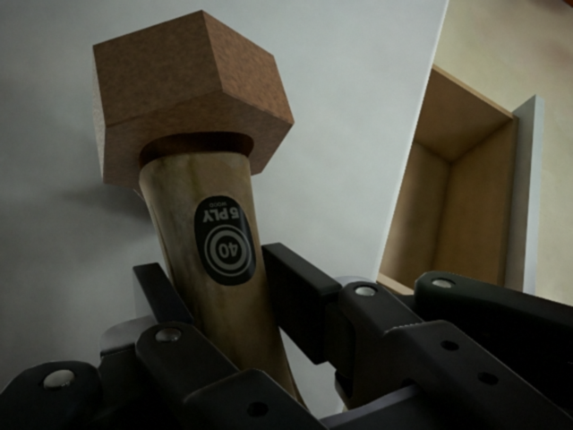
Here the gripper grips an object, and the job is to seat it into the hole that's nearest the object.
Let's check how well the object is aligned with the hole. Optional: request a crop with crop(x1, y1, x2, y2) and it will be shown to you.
crop(70, 130, 360, 420)
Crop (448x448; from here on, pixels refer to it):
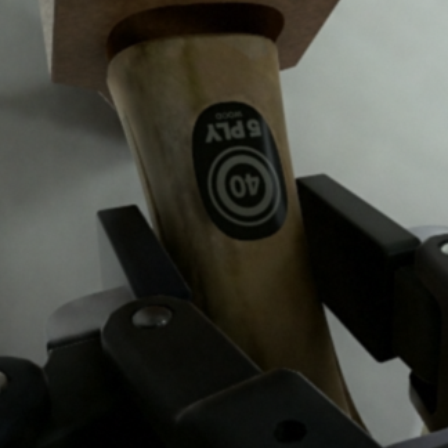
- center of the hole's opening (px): (198, 38)
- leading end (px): (193, 58)
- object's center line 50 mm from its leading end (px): (244, 302)
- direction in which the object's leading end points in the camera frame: [-0.25, -0.92, 0.30]
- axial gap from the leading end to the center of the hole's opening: 3.0 mm
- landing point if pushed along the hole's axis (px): (190, 45)
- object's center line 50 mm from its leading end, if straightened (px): (248, 301)
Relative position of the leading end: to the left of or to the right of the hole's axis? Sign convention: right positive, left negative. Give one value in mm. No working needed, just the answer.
-1.8
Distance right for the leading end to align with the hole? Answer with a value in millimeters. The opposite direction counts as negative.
1.8
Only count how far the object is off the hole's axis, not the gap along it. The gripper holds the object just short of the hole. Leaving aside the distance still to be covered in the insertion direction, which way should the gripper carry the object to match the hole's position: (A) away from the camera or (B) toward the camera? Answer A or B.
B
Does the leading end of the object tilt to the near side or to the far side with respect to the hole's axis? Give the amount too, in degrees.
near side, 1.2 degrees
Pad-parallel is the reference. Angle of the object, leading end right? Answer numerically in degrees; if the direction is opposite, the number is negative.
1.2
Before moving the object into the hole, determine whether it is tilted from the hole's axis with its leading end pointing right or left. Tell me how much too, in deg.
right, 0.9 degrees
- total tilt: 1.5 degrees
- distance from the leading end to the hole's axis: 3.1 mm
